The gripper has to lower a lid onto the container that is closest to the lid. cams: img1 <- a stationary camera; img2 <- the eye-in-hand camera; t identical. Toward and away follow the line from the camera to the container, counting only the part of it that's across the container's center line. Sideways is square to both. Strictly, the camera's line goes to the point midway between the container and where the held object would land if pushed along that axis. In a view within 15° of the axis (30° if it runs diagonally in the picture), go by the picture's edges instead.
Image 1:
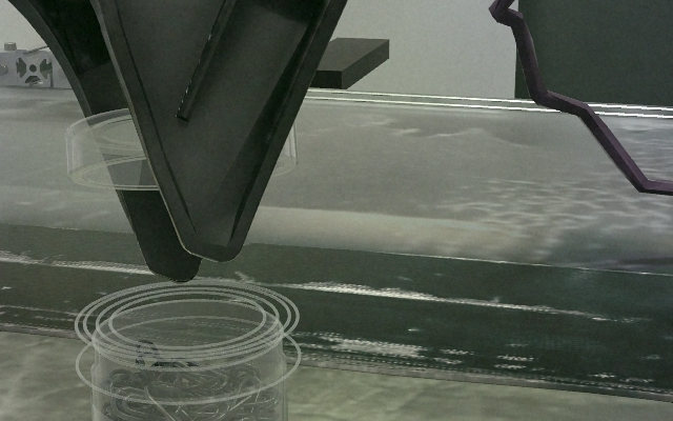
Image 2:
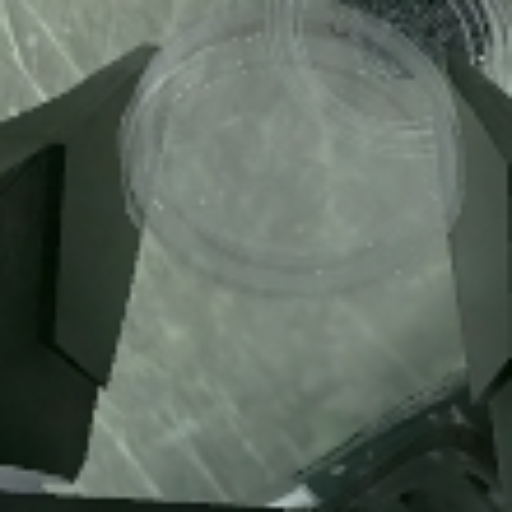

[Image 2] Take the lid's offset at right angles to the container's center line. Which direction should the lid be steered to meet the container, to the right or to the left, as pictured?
It should be steered to the right.
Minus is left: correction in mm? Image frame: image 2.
2 mm
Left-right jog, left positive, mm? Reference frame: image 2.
-2 mm
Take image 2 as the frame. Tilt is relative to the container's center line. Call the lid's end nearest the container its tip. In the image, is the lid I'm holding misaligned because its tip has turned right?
No
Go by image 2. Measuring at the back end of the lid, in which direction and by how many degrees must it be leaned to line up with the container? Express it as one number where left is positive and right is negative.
+20.7°
